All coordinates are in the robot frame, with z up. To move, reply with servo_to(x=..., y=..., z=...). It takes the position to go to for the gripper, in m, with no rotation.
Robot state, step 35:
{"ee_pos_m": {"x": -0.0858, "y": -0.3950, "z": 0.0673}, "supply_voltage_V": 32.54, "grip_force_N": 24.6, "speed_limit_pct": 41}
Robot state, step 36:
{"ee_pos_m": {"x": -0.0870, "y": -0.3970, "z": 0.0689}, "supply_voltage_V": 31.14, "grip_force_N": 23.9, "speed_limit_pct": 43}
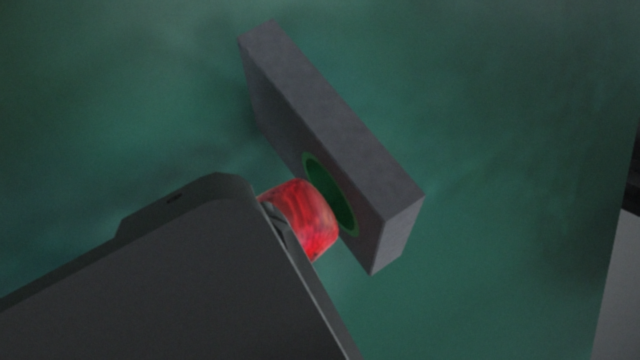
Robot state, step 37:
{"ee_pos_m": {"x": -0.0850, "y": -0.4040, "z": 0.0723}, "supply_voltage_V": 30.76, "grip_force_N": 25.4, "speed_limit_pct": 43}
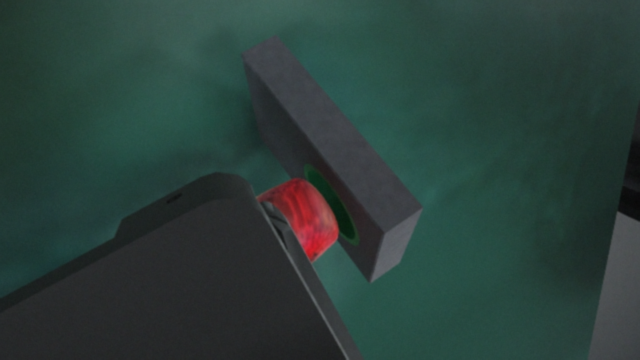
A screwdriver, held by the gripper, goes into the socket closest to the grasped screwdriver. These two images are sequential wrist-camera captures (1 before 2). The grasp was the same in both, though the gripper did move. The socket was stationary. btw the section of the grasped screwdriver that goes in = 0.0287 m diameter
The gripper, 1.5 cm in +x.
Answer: servo_to(x=-0.0700, y=-0.4040, z=0.0723)

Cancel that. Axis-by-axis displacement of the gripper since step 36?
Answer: {"x": 0.0020, "y": -0.0070, "z": 0.0034}
